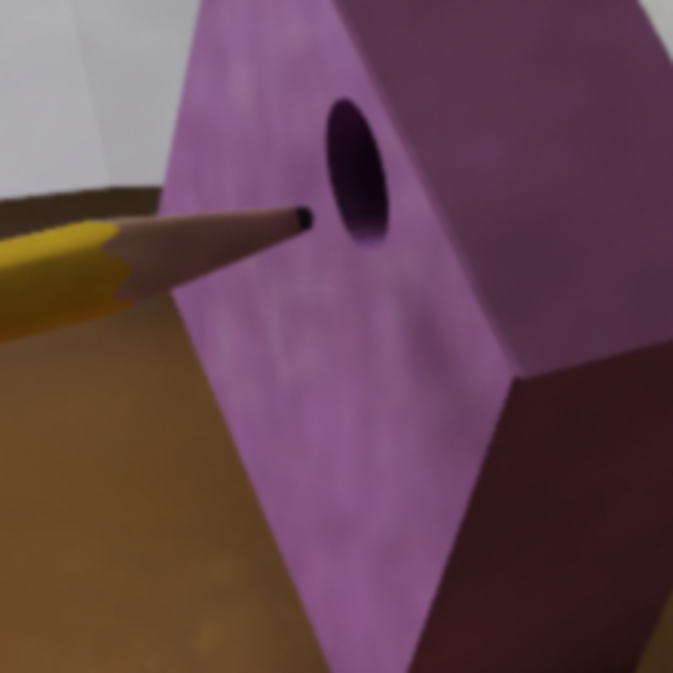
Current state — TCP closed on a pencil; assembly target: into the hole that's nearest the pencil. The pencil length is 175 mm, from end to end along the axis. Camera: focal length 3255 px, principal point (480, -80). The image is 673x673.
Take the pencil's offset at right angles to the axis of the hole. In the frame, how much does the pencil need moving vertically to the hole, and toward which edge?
2.3 mm, toward the top edge
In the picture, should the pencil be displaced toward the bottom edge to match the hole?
No
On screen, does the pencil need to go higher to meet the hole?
Yes
